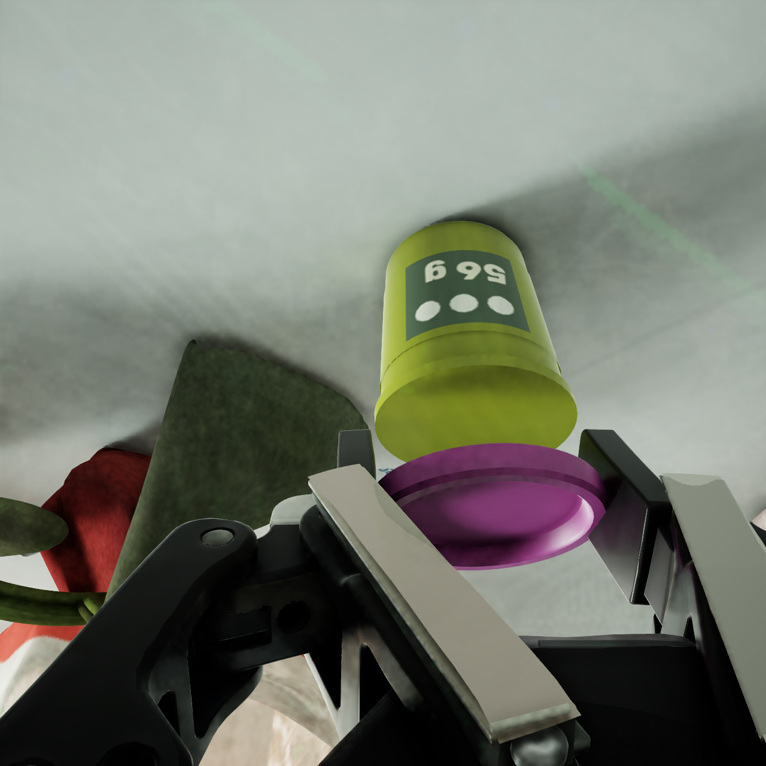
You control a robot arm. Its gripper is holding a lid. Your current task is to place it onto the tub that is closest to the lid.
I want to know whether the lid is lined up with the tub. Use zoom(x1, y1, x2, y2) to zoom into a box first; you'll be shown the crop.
zoom(280, 190, 690, 600)
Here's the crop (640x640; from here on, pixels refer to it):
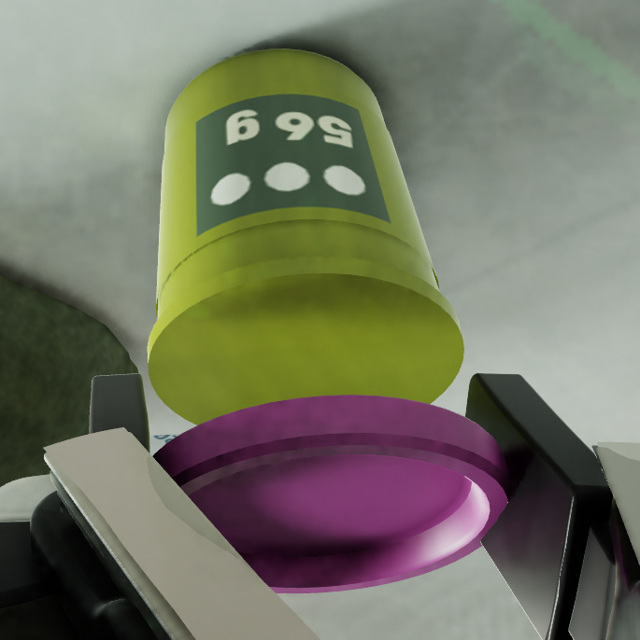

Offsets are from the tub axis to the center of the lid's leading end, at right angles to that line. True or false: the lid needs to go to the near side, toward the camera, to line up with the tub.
False

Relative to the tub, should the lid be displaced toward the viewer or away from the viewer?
Away from the viewer

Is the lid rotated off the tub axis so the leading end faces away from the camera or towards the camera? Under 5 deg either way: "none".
none

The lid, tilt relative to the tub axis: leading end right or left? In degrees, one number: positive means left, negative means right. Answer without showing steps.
1

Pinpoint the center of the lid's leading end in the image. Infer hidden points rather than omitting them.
[317, 485]

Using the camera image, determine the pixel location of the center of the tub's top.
[304, 367]

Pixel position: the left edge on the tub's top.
[147, 380]

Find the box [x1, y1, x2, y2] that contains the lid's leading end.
[135, 393, 504, 555]

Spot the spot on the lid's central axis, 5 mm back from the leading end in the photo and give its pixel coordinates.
[321, 518]

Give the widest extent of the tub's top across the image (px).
317

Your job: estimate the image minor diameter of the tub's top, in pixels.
168

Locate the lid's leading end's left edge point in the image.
[136, 501]

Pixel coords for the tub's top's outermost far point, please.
[311, 443]

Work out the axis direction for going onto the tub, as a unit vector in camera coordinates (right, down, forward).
[0.00, -0.81, 0.58]

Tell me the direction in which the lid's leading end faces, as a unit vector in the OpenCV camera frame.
[-0.03, -0.82, 0.56]

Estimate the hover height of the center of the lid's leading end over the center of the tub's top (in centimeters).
2.0

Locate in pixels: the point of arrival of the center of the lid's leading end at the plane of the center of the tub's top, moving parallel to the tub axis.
[306, 359]

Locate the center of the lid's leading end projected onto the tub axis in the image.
[315, 492]

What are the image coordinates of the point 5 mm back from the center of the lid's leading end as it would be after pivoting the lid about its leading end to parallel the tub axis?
[320, 518]
